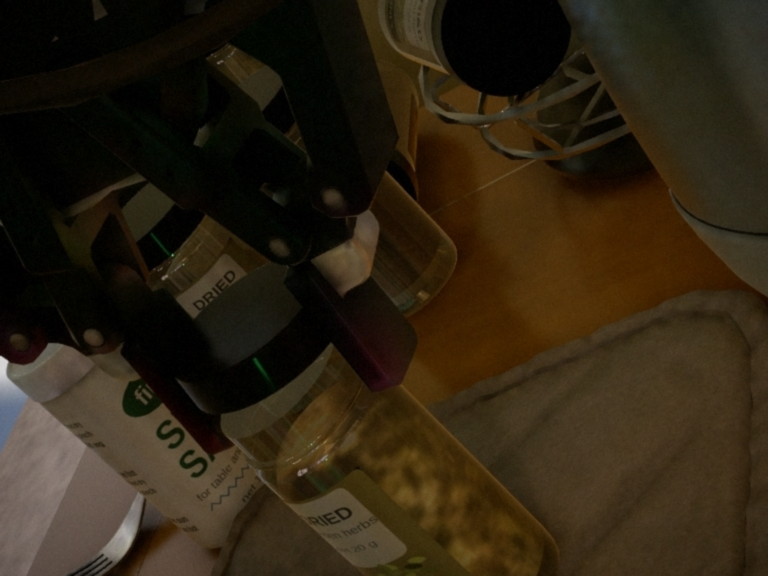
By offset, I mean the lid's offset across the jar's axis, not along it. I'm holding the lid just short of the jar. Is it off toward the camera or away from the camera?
It's off away from the camera.

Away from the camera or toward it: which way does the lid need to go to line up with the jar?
toward

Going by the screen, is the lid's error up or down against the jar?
The error is up on the screen.

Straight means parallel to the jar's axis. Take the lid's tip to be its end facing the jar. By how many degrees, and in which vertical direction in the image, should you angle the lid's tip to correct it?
7° up

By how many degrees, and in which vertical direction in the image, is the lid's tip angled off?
7° down
